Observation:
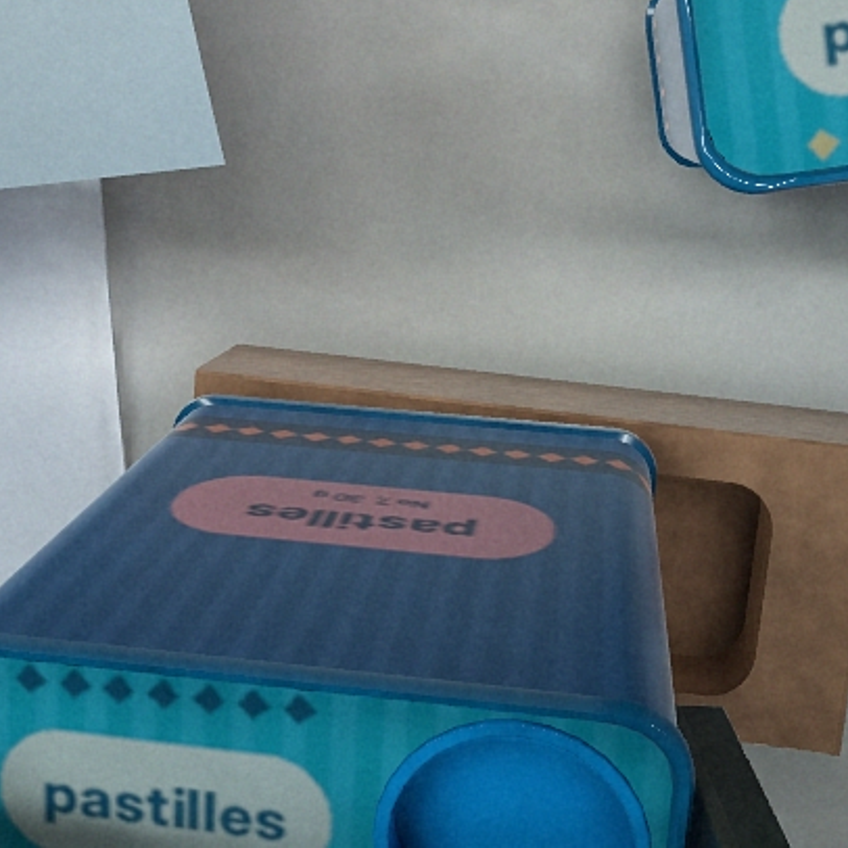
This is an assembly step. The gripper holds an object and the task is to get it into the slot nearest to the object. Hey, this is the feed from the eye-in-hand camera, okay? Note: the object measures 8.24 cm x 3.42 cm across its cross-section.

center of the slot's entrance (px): (512, 564)
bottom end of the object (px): (409, 505)
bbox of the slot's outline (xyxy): [262, 428, 778, 702]
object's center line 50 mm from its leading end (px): (354, 637)
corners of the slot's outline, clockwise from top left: (277, 428), (778, 488), (749, 702), (262, 635)
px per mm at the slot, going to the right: 5.8
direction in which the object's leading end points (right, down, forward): [0.11, -0.21, 0.97]
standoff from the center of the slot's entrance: 4.5 mm
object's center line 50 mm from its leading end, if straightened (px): (354, 614)
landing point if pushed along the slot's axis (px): (412, 497)
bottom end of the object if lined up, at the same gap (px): (510, 573)
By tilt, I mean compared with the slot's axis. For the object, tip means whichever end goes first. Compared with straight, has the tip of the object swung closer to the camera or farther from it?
closer
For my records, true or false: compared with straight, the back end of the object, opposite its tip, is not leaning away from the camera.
False
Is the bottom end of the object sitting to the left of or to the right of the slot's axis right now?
left
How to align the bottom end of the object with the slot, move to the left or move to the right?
right
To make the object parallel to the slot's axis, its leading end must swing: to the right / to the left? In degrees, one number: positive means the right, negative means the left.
+1
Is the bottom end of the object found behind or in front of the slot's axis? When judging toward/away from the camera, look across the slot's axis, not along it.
in front
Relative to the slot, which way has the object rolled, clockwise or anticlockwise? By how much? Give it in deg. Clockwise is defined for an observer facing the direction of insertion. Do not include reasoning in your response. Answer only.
anticlockwise, 2°
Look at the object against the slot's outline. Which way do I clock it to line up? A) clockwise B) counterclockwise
A
